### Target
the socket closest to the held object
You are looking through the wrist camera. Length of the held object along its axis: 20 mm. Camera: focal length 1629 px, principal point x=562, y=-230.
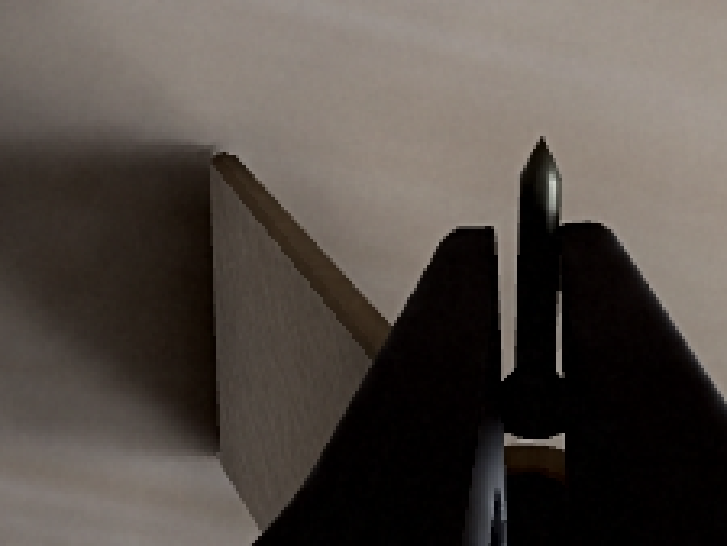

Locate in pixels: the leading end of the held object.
x=533, y=412
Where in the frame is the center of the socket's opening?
x=526, y=505
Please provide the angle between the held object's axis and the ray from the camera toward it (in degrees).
55
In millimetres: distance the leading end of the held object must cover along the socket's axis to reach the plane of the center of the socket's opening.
5.8 mm
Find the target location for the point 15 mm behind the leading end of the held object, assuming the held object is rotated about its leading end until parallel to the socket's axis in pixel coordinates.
x=537, y=209
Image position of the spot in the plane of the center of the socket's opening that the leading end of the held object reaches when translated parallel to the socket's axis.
x=532, y=486
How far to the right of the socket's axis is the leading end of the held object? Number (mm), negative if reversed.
0.4
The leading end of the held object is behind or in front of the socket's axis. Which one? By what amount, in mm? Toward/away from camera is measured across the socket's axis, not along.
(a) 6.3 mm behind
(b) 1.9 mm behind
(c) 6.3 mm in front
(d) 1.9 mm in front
b
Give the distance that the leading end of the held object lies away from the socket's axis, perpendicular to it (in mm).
2.0
